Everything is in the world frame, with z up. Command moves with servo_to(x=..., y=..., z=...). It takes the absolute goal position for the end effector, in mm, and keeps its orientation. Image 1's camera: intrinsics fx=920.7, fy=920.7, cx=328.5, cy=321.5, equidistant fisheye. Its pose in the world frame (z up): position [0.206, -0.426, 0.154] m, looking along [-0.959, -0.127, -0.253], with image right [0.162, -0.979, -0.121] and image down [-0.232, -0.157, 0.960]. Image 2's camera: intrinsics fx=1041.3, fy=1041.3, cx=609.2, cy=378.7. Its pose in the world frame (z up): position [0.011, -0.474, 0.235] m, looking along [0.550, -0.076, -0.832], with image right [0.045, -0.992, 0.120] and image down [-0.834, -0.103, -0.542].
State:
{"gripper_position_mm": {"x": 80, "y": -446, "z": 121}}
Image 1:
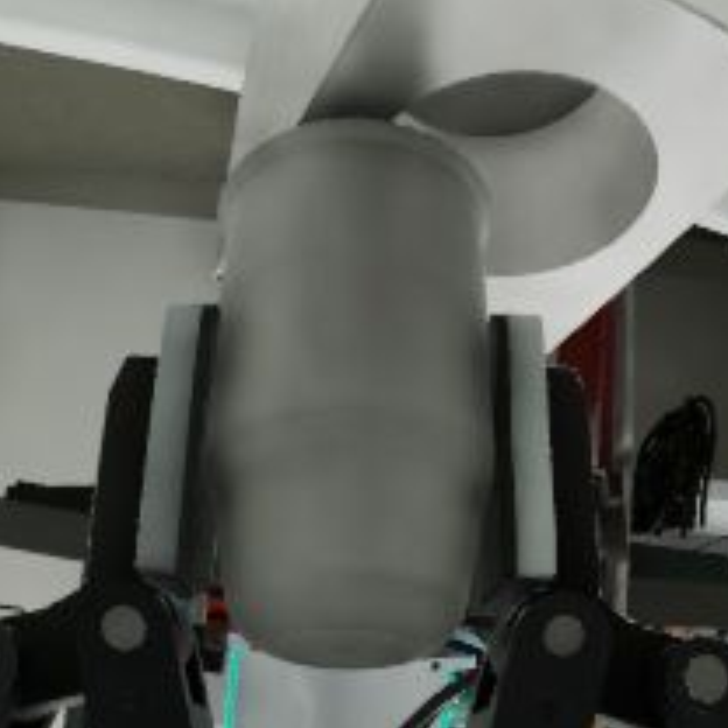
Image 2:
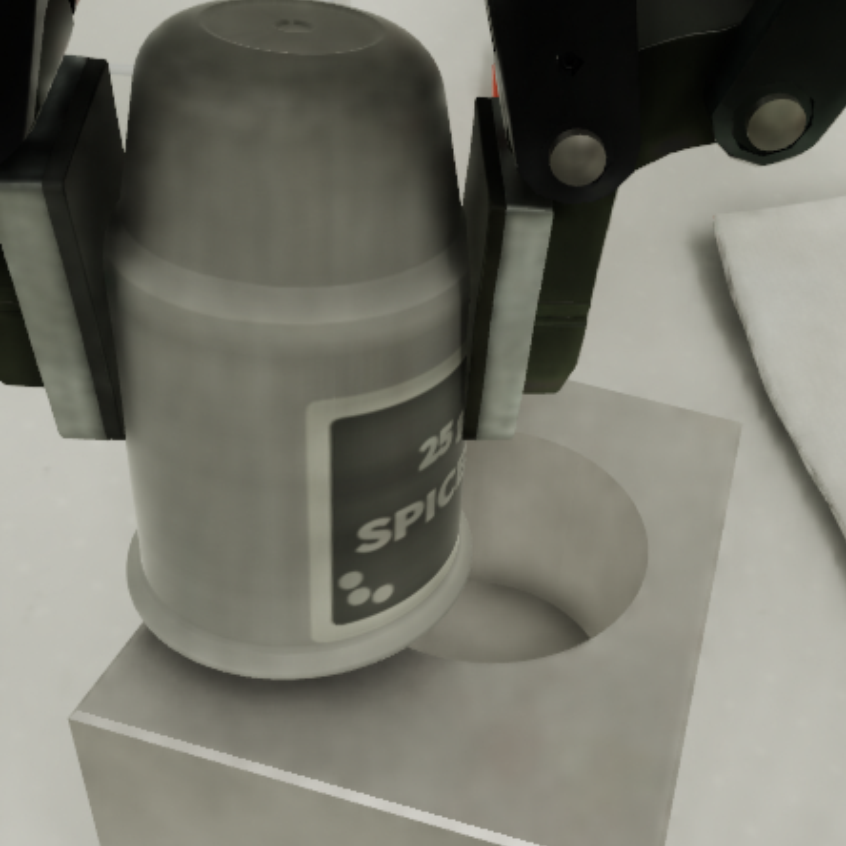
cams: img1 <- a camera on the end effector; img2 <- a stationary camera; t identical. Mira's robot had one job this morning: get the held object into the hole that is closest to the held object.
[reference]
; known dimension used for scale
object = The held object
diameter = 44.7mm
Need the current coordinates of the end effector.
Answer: {"x": 80, "y": -446, "z": 121}

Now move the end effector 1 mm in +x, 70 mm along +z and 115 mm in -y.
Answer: servo_to(x=81, y=-561, z=191)
